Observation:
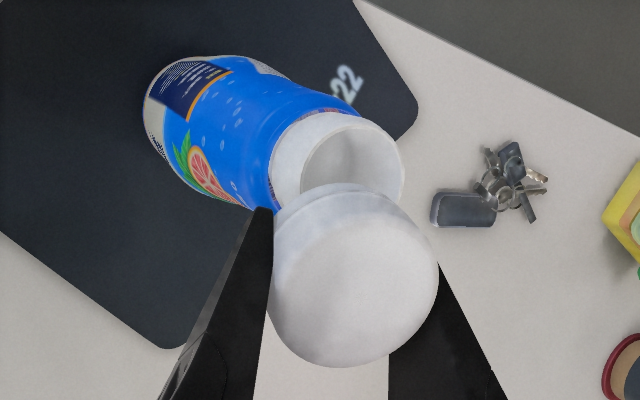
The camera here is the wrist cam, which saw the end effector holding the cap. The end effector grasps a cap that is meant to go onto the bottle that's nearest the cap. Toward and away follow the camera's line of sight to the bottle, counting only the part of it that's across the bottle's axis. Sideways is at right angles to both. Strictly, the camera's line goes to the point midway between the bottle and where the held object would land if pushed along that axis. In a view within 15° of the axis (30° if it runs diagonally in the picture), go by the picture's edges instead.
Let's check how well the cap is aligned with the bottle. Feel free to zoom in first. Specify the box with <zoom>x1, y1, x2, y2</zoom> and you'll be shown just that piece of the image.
<zoom>150, 10, 540, 400</zoom>
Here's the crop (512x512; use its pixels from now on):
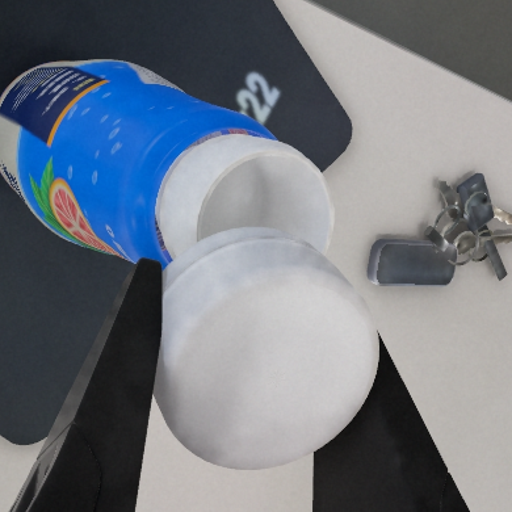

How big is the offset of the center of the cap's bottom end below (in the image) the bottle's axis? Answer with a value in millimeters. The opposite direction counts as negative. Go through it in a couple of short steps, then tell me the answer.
Leading end at (241, 323), bottle at (266, 226)
Gap along the axis ≈ 6.9 mm
Pushed straight on, it lands at (226, 311)
Its miss has a component of 93.6 px down in the image
Scale that way ≈ 4.9 px/mm
Offset = 93.6 / 4.9 = 19.1 mm
Answer: 19.1

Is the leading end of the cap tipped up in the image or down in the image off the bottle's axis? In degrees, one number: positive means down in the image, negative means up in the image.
-10

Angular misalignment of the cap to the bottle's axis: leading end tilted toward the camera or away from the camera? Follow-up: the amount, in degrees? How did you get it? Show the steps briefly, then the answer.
Leading end at (241, 323)
20 mm back along its center line: (276, 377)
If it were straight, that would be at (292, 363)
The difference has a component of 5.6 px toward the camera
At about 4.73 px/mm, that's 5.6 / 4.73 = 1.2 mm
Its rear end leans asin(1.2 / 20) = 3° that way, so its leading end points away from the camera
Answer: away, 3 degrees
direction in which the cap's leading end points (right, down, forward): [-0.27, -0.36, 0.89]
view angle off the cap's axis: 33 degrees
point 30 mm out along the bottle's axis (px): (353, 265)
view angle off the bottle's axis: 31 degrees
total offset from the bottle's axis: 19.2 mm
